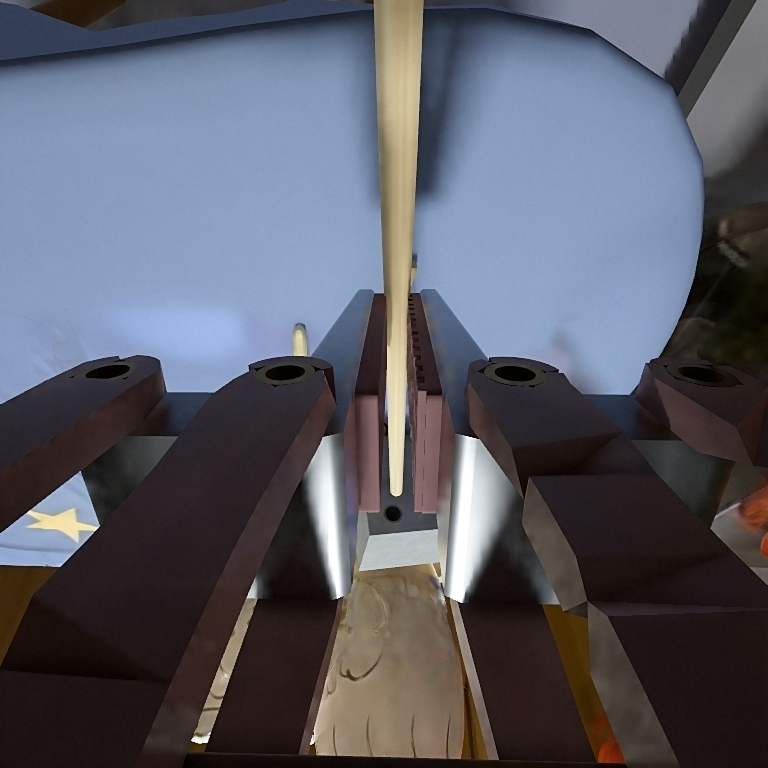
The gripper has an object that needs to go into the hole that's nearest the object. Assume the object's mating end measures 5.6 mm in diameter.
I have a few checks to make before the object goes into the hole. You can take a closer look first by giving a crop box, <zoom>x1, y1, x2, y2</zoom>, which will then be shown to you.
<zoom>340, 450, 440, 550</zoom>
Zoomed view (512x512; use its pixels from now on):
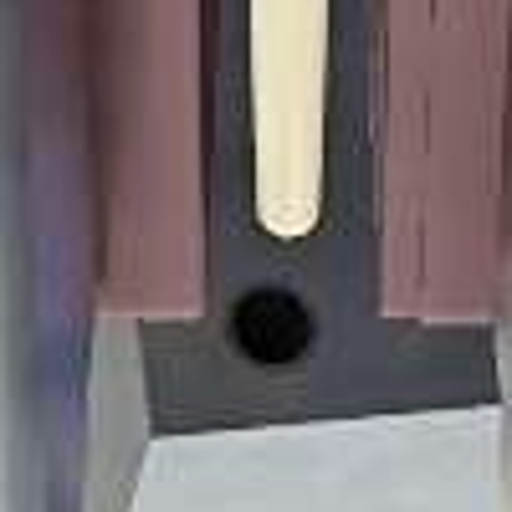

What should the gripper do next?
Tilt the object's rear end 8° right and 6° away from the camera, pivoting on its leading end. Move the object 2.2 mm right and 5.8 mm towards the camera. Then guide it straight in.
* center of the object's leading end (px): (288, 211)
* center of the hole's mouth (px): (272, 326)
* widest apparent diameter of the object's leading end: 62 px
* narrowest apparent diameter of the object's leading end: 57 px
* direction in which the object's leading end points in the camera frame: [0.02, 0.60, 0.80]
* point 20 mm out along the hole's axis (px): (309, 226)
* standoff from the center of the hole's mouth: 10.2 mm
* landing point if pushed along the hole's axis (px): (270, 261)
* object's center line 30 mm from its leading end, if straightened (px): (350, 36)
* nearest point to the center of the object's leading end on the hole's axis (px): (290, 277)
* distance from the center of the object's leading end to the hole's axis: 6.2 mm
